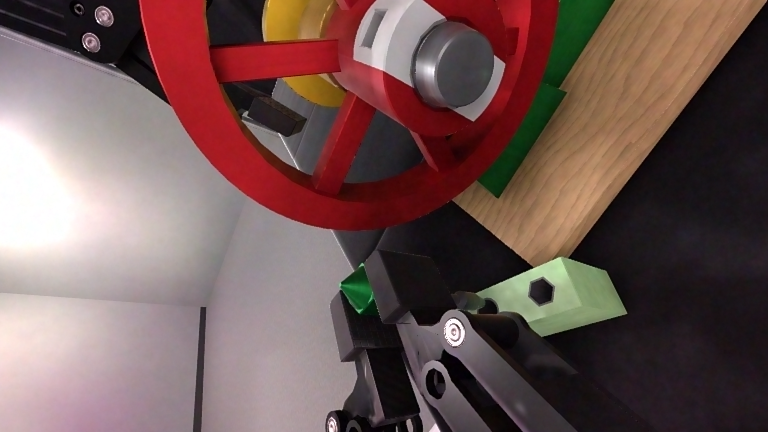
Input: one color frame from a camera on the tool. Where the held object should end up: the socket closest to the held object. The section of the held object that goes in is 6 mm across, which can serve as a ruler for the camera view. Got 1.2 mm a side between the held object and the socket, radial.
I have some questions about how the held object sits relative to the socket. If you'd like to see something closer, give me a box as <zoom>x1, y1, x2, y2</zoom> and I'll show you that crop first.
<zoom>430, 250, 530, 350</zoom>
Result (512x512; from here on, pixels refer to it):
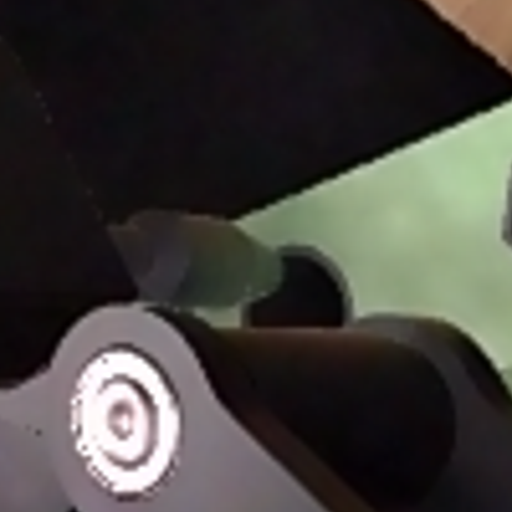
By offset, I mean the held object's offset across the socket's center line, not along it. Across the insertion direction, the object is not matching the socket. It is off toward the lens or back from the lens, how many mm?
Toward the lens, 2 mm.
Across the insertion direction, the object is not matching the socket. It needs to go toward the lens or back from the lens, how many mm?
Back from the lens, 2 mm.
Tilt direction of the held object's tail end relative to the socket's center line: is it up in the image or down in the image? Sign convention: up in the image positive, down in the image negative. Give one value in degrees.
0
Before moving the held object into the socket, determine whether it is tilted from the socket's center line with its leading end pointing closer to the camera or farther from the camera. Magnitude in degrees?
0°
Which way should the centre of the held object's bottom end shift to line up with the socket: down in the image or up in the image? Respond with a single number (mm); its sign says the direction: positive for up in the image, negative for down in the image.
-3
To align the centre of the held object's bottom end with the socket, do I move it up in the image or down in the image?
Down
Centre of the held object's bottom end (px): [267, 271]
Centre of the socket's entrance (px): [295, 314]
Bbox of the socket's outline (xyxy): [248, 254, 345, 375]
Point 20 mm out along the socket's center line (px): [99, 291]
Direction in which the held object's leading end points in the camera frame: [0.80, 0.23, 0.55]
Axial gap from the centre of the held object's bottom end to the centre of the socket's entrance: 6 mm
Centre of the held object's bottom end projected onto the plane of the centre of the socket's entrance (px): [322, 278]
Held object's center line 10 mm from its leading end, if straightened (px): [168, 257]
